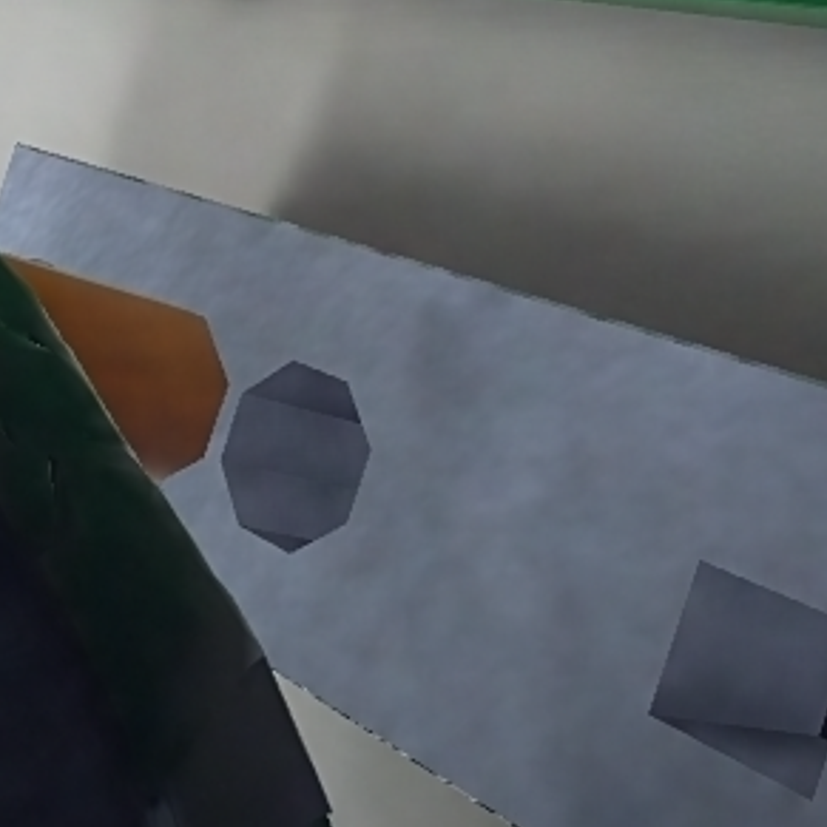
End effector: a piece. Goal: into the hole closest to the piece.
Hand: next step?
Swing the piece's tail end 8° away from the camera, pivoting on its leading end. Shift the piece 2.6 mm down in the image and 9.9 mm away from the camera. Then guide it straight in.
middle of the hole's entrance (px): (291, 455)
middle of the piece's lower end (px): (151, 391)
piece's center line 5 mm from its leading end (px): (113, 382)
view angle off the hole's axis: 41°
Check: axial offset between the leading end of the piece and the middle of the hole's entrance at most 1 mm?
no
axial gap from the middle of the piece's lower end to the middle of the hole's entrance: 29.6 mm
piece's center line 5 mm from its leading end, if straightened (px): (107, 380)
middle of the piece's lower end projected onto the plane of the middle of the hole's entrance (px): (376, 447)
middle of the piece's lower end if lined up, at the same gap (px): (70, 402)
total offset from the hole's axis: 10.2 mm
